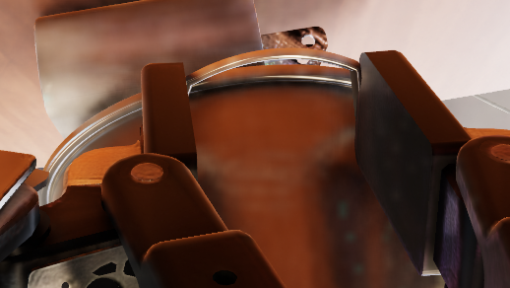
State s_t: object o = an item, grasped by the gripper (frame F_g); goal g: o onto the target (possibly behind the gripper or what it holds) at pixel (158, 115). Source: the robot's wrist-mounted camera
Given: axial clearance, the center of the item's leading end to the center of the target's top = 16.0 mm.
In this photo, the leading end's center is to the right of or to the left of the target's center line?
right
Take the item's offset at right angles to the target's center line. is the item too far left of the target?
no
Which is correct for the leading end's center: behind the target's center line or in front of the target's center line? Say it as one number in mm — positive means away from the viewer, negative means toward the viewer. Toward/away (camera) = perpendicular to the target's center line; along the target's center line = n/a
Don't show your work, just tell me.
15.4
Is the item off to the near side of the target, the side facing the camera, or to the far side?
far
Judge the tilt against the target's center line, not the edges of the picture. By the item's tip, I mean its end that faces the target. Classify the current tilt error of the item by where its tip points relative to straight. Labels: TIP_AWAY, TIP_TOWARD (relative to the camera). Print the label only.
TIP_AWAY
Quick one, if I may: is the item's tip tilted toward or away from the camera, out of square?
Away
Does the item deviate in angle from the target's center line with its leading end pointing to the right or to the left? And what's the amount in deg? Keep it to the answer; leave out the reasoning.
2° right
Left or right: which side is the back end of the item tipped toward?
Left
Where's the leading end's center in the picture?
(243, 185)
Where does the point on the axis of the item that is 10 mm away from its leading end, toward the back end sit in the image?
(249, 224)
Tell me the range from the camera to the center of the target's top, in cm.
21.3 cm
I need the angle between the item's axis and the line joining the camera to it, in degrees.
62
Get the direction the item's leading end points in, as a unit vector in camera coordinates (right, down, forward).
[-0.04, -0.80, 0.60]
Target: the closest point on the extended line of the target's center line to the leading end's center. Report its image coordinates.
(169, 185)
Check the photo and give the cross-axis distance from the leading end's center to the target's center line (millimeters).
22.5
